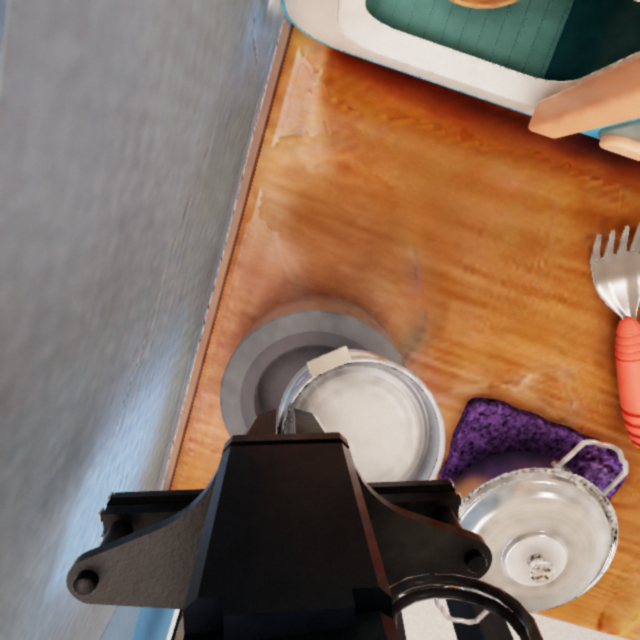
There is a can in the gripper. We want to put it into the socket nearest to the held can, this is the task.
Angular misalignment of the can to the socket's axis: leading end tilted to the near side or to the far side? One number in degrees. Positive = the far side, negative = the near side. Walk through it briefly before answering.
Leading end at [349, 421]
30 mm back along its center line: [361, 440]
If it were straight, that would be at [353, 458]
The difference has a component of 16.4 px to the near side
At about 2.27 px/mm, that's 16.4 / 2.27 = 7.2 mm
Its back end leans asin(7.2 / 30) = 14° that way, so its leading end points to the far side
So: 14
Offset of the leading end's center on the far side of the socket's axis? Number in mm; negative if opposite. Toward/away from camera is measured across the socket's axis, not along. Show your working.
Leading end at [349, 421], socket at [315, 403]
Gap along the axis ≈ 37.6 mm
Pushed straight in, it lands at [346, 387]
Its miss has a component of 16.3 px to the near side
Scale that way ≈ 1.7 px/mm
Offset = 16.3 / 1.7 = 9.6 mm
So: -9.6
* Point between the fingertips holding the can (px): [285, 438]
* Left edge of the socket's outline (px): [253, 404]
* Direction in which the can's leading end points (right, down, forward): [-0.08, -0.02, 1.00]
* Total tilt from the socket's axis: 15°
